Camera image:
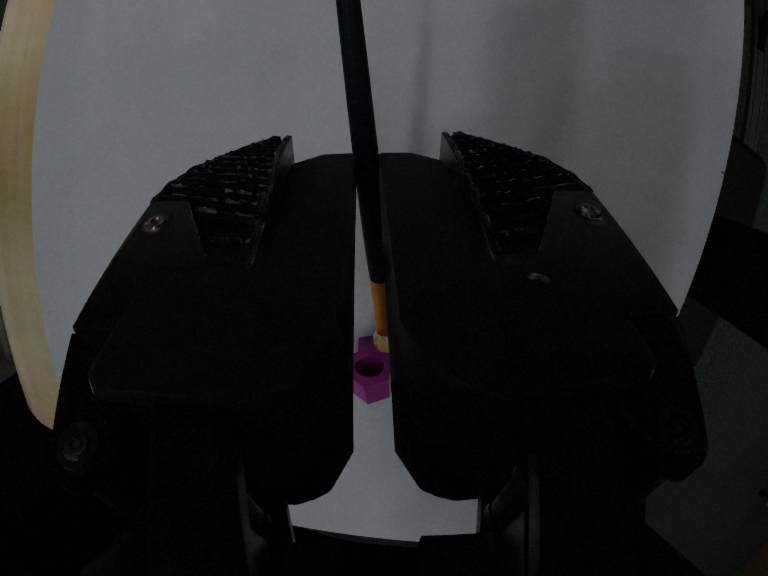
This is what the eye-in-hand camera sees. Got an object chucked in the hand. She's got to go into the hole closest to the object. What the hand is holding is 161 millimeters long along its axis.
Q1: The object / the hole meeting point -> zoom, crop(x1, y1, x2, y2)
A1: crop(340, 270, 470, 400)
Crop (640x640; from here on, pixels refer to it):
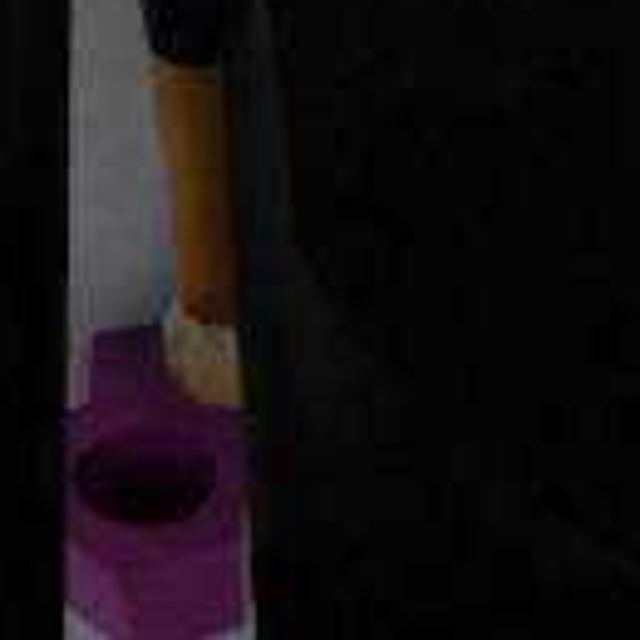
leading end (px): [234, 385]
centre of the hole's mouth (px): [144, 475]
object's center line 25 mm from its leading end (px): [217, 236]
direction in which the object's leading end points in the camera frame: [0.07, 0.62, 0.78]
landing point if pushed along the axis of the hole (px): [241, 448]

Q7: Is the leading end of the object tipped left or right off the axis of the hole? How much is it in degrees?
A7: 0.7 degrees right

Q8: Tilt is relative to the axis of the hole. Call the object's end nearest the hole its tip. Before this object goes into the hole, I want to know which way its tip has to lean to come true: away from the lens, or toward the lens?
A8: Toward the lens

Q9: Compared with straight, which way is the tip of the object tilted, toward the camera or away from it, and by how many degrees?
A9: Away from the camera, 3.7°
